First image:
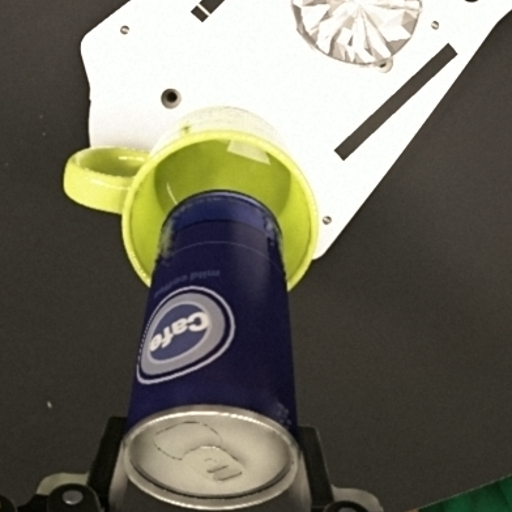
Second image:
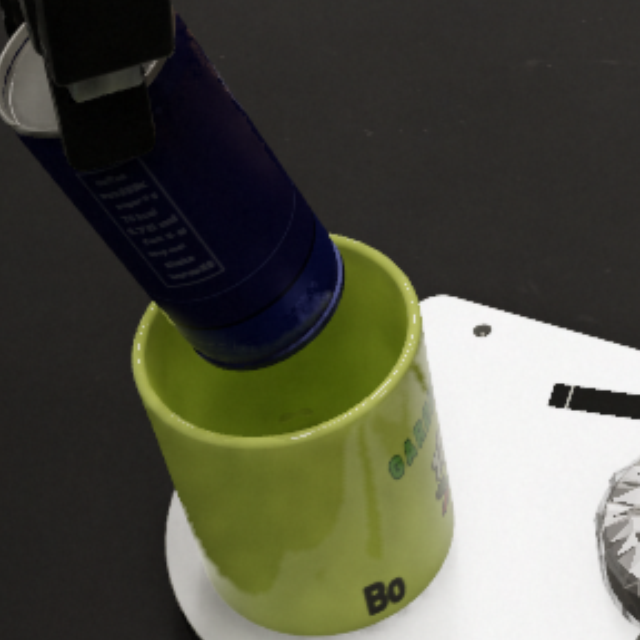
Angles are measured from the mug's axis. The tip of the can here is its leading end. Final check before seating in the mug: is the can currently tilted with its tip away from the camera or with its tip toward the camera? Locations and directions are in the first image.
It is tilted with its tip 16° toward the camera.
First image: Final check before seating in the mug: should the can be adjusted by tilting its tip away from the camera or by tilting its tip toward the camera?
It should be adjusted by tilting its tip 16° away from the camera.
